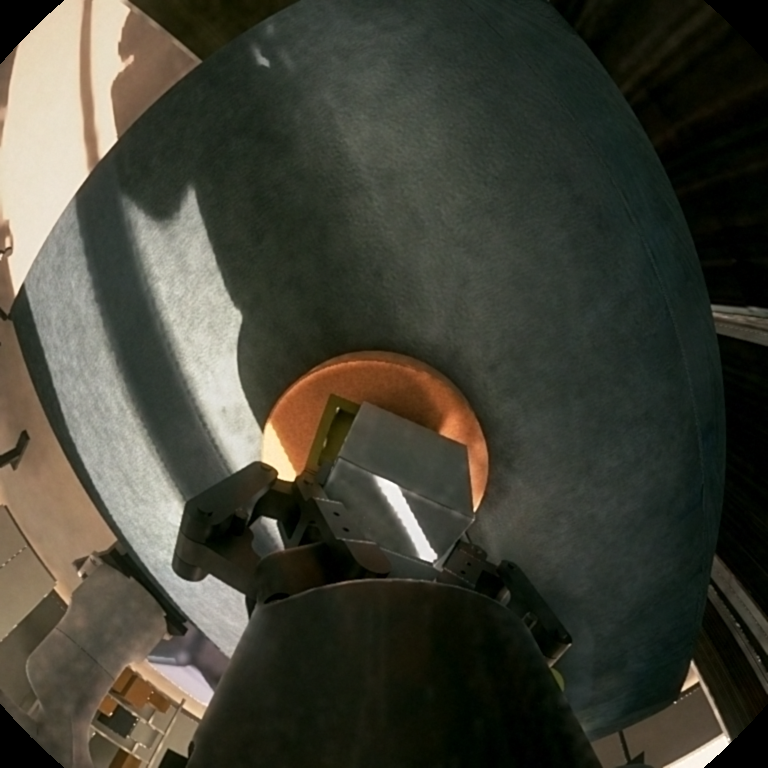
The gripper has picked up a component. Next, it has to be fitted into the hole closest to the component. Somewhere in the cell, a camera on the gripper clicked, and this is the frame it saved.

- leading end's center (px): (393, 468)
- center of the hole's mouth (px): (370, 474)
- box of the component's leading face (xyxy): [325, 399, 467, 524]
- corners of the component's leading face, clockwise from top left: (363, 399), (467, 445), (418, 524), (325, 487)
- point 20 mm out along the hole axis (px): (366, 490)
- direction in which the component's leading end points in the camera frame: [0.10, -0.28, 0.95]
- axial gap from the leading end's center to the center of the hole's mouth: 8.7 mm
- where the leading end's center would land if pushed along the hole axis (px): (394, 462)
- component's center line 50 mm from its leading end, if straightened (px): (385, 515)
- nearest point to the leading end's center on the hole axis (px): (368, 481)
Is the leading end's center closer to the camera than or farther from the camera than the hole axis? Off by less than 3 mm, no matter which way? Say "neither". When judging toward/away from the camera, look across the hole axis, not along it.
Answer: closer
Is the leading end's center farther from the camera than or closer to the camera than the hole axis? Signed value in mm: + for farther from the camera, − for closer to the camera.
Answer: -13.4
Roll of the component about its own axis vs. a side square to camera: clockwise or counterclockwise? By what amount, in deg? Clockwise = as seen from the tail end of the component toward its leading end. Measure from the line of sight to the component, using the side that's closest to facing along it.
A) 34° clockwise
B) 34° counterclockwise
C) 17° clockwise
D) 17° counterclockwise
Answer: C
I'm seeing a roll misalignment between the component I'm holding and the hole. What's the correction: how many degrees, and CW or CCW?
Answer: 2° CCW
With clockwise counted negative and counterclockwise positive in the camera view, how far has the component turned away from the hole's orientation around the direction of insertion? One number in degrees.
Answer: -2°
